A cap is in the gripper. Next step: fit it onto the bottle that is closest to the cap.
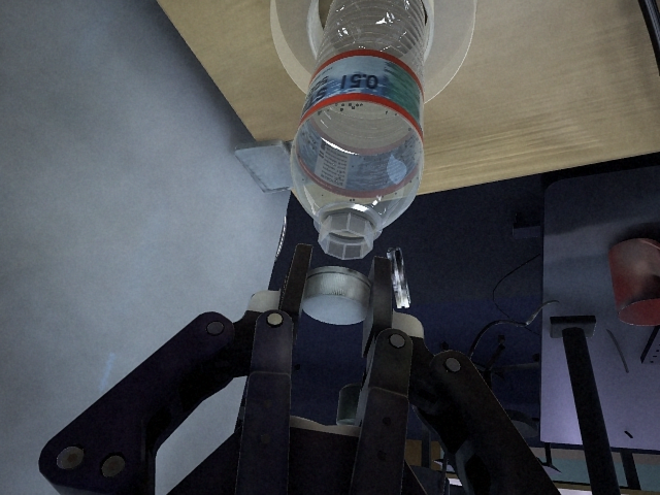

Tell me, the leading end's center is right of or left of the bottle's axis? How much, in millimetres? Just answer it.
Left, 0.6 mm

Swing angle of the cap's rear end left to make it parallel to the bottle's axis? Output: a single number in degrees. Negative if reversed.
0

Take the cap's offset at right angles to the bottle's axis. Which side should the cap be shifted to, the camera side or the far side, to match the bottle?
The camera side, 5.1 mm.

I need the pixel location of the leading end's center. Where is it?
[338, 284]

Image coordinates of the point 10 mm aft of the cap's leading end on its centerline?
[335, 306]

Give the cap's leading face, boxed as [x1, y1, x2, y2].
[304, 265, 372, 300]

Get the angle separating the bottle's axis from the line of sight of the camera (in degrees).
55°

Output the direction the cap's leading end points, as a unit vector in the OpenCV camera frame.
[0.13, -0.82, 0.56]

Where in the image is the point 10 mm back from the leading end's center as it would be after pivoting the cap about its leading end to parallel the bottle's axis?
[335, 306]

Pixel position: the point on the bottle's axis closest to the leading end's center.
[340, 278]

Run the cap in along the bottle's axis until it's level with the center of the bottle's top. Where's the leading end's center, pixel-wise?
[342, 251]
